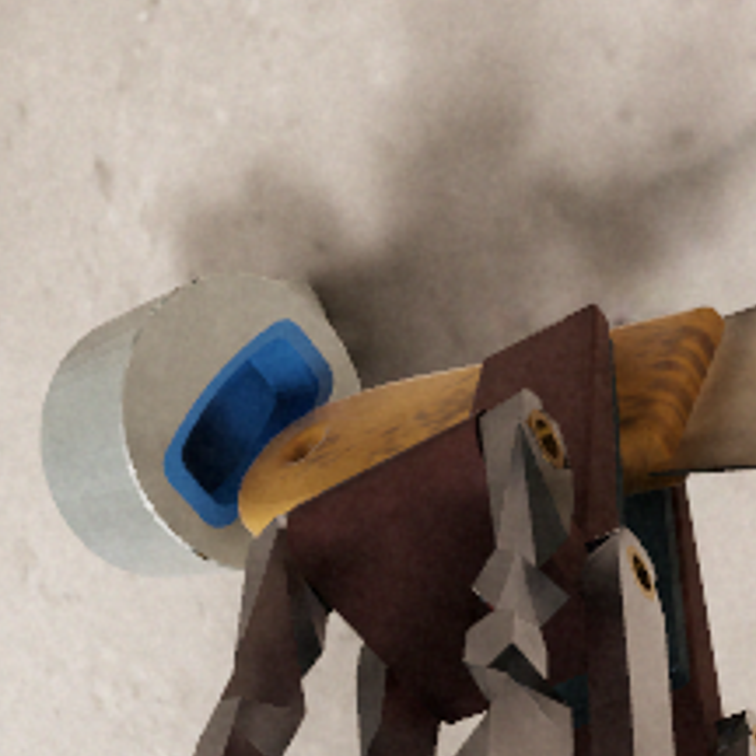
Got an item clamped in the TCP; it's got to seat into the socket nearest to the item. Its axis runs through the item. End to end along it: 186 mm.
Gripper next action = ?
Swing the item's back end 2° down in the image and 3° closer to the camera, pivoting on its leading end. Move the item 14.8 mm up in the image and 2.9 mm farther from the camera. Then slide it straight in.
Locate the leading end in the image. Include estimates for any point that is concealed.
(276,487)
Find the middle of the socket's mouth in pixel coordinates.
(253,419)
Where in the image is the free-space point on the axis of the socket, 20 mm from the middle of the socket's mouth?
(311,404)
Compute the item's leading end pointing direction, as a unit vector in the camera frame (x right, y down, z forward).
[-0.78, 0.15, 0.61]
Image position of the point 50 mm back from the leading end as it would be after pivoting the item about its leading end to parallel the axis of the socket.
(447,459)
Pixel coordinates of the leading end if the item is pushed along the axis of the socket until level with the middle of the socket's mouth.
(257,491)
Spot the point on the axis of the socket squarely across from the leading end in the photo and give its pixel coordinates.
(272,414)
